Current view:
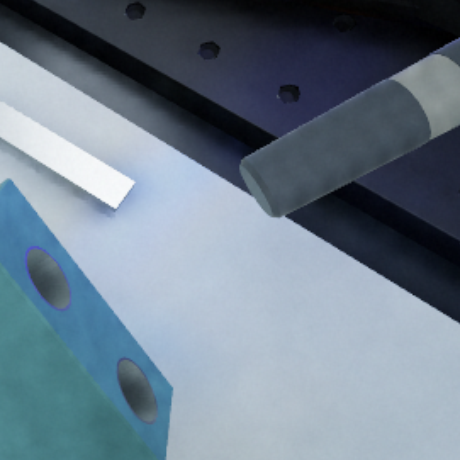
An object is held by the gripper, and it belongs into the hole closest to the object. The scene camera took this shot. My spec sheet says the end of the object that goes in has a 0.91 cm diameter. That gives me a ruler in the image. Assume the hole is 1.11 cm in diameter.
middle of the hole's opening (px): [48, 278]
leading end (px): [255, 191]
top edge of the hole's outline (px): [32, 248]
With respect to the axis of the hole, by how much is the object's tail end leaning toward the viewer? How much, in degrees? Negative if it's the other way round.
-16
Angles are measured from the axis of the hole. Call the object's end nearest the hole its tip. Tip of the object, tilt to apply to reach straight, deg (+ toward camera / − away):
-16°
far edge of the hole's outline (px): [62, 271]
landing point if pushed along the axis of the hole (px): [58, 296]
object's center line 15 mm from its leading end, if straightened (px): [383, 122]
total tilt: 16°
